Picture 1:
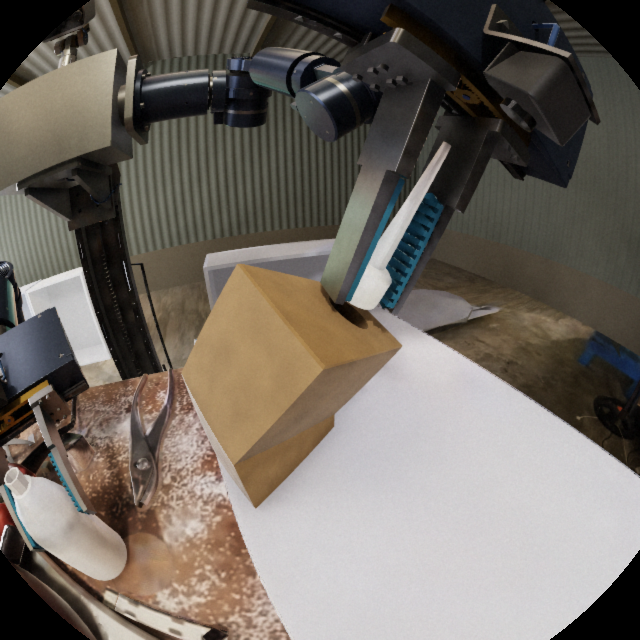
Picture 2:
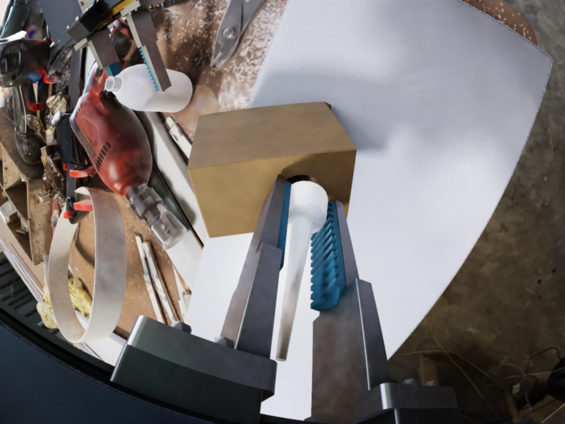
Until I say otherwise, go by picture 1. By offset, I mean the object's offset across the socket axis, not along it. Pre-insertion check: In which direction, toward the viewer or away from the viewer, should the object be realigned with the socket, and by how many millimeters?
Toward the viewer, 2.8 mm

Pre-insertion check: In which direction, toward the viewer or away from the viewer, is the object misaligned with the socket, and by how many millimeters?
Away from the viewer, 2.8 mm

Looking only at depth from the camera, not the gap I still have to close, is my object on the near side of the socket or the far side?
It's on the far side.

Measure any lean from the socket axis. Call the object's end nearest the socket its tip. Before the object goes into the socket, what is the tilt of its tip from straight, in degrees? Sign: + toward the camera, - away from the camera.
-16°

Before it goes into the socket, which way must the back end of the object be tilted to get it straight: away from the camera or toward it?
The back end must be tilted 16° away from the camera.

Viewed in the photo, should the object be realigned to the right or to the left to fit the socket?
Right

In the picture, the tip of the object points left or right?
right
